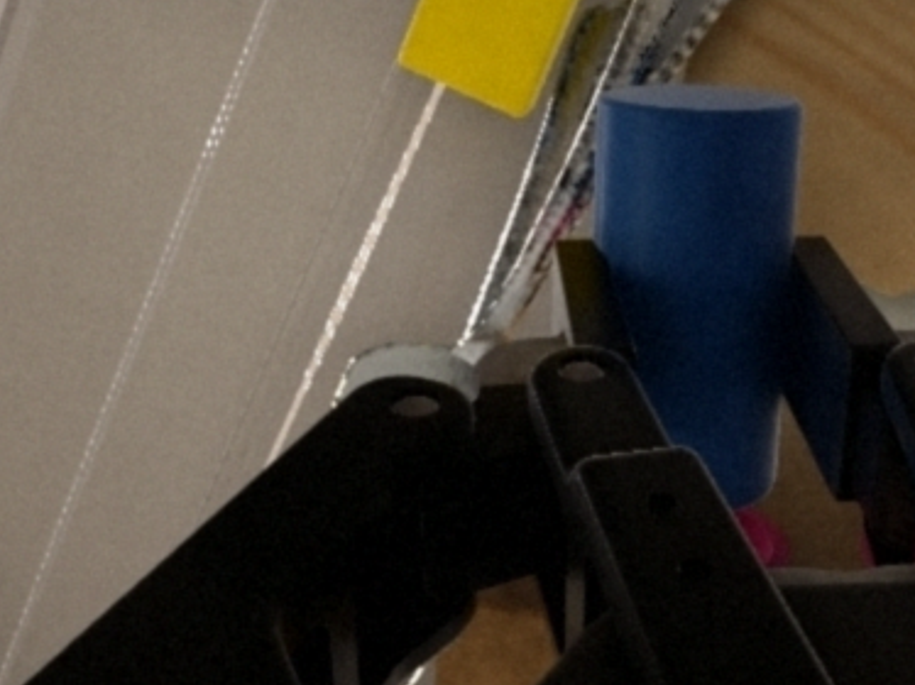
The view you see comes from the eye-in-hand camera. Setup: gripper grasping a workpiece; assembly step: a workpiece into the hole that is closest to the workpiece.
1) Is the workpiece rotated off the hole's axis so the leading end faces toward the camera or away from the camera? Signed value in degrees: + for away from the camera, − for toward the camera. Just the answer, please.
1
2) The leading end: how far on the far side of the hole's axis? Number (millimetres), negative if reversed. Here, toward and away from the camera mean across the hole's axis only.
-2.0
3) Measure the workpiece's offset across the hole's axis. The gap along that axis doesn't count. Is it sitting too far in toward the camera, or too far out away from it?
Too far in toward the camera
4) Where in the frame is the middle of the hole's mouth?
(674, 537)
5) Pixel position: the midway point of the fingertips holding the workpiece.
(684, 300)
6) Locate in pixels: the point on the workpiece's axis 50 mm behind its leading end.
(696, 149)
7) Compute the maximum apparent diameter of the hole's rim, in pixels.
194 px
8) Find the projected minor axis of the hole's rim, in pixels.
93 px
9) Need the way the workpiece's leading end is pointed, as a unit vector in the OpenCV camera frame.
[-0.02, 0.97, 0.24]
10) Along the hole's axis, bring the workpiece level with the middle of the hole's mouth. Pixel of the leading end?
(674, 543)
